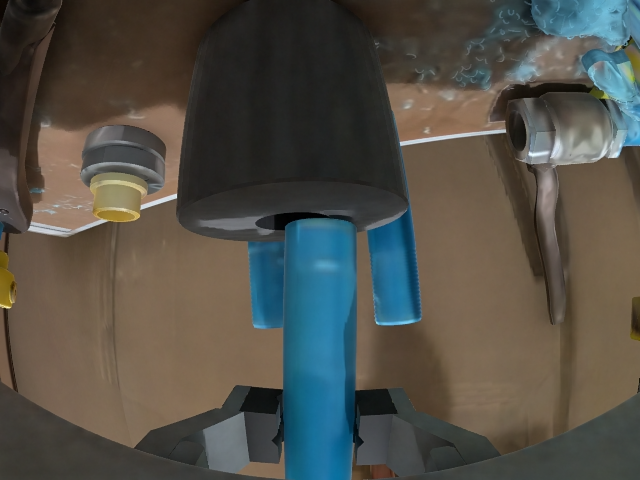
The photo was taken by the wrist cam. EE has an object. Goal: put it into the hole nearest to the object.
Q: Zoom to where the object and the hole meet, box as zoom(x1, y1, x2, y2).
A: zoom(200, 180, 490, 470)
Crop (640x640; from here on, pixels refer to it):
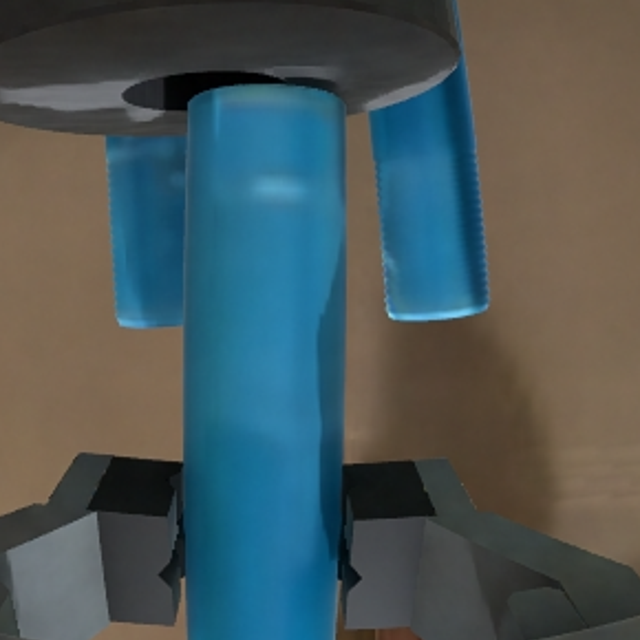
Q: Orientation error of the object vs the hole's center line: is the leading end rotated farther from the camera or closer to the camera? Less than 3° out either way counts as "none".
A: none
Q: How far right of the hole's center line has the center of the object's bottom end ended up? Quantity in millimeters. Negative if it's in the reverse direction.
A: 8.2
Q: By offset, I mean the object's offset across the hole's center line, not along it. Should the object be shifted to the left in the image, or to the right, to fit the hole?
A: It should be shifted to the left.
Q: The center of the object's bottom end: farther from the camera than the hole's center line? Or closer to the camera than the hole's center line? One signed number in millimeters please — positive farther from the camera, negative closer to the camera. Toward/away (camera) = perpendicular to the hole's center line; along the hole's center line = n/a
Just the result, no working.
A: 2.5
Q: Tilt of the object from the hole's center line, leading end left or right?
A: Right
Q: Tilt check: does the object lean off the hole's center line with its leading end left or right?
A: Right
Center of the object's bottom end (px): (267,103)
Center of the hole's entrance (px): (205,93)
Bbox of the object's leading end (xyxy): [188, 83, 345, 119]
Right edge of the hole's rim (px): (289,87)
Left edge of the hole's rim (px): (122,99)
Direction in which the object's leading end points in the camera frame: [0.01, -0.98, 0.19]
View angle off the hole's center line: 77°
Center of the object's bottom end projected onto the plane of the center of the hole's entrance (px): (266,93)
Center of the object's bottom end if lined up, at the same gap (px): (206,103)
